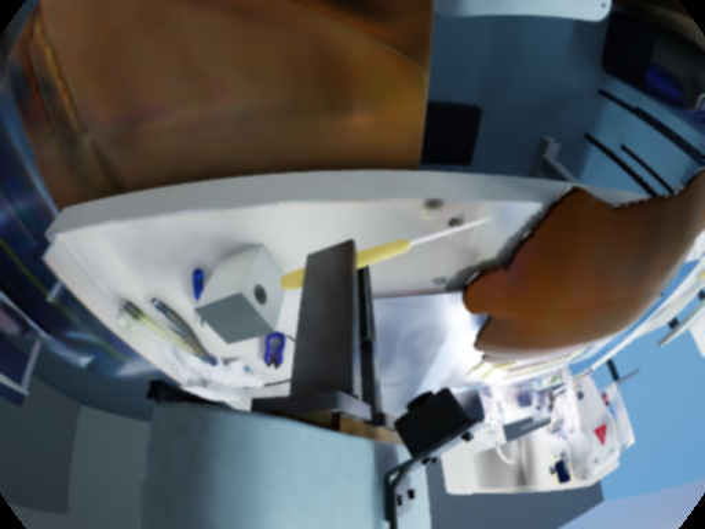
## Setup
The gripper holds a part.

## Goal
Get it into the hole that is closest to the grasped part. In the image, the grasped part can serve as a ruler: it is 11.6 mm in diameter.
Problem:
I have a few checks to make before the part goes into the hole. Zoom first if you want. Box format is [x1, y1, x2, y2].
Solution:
[220, 230, 360, 370]
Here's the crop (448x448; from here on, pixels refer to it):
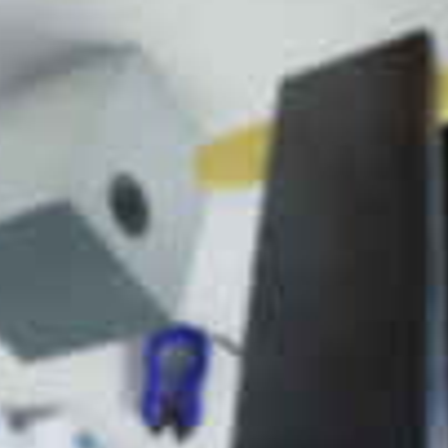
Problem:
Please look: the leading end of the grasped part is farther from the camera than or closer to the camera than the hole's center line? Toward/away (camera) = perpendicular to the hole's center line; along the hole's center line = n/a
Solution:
closer
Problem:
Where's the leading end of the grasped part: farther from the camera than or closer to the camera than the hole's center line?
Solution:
closer
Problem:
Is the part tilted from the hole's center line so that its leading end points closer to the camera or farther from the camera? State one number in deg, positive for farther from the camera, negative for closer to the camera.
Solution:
5
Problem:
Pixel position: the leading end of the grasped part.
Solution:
(199, 172)
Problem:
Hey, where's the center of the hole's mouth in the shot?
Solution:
(129, 205)
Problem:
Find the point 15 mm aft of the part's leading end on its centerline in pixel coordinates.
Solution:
(262, 152)
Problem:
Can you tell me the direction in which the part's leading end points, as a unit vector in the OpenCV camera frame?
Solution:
[-0.90, 0.28, 0.32]
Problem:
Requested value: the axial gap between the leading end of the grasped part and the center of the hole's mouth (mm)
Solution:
20.1 mm
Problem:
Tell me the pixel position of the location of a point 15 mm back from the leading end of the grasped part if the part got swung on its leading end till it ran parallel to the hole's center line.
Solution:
(264, 150)
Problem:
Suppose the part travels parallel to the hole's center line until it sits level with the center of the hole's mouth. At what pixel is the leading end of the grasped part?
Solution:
(119, 199)
